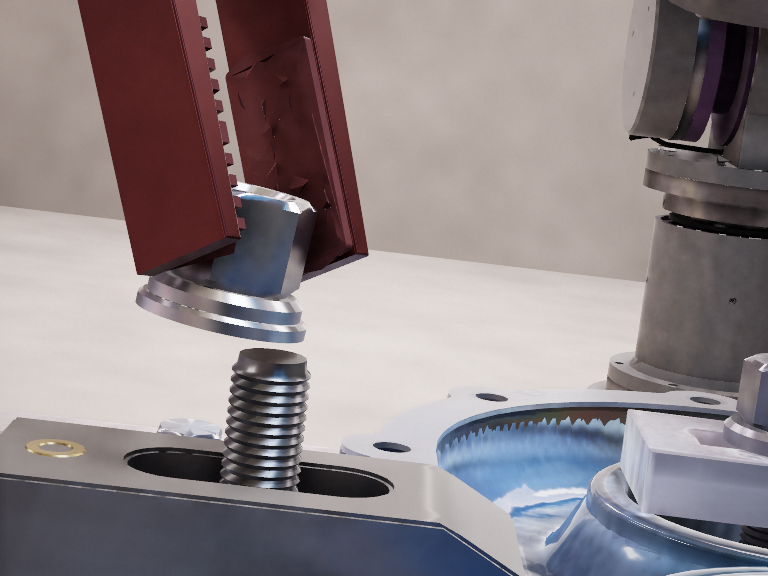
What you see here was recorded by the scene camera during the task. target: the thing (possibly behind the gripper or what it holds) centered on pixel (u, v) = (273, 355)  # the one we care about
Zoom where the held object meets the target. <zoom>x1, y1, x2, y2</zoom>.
<zoom>70, 170, 330, 430</zoom>
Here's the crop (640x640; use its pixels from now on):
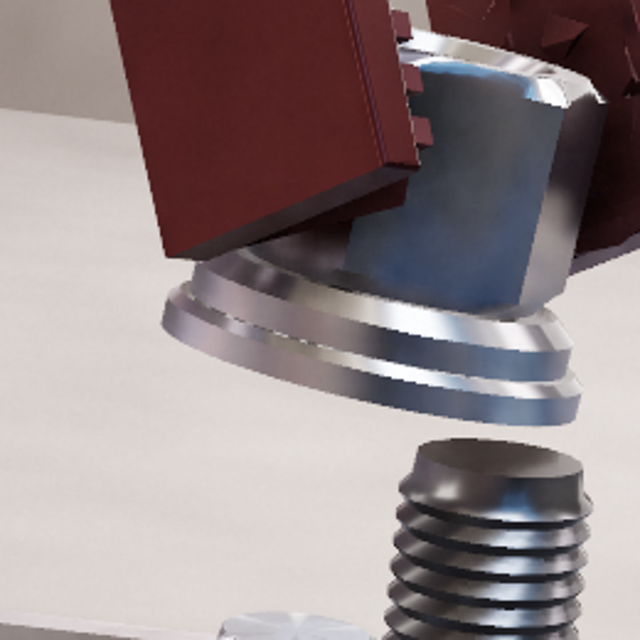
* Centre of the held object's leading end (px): (369, 368)
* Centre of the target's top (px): (500, 457)
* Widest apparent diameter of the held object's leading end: 425 px
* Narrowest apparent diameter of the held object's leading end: 64 px
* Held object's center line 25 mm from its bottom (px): (444, 46)
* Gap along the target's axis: 4.7 mm
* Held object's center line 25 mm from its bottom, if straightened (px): (404, 41)
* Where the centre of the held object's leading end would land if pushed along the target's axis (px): (363, 430)
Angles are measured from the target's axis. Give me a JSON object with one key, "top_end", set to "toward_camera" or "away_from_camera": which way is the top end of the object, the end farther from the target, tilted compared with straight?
{"top_end": "away_from_camera"}
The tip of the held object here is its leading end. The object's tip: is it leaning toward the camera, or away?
toward
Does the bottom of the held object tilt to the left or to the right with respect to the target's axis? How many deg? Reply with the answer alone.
Left, 7 deg
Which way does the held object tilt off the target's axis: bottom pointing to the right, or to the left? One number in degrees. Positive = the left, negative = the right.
7
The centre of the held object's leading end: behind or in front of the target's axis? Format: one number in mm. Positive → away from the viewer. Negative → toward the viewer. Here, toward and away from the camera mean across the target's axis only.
4.5
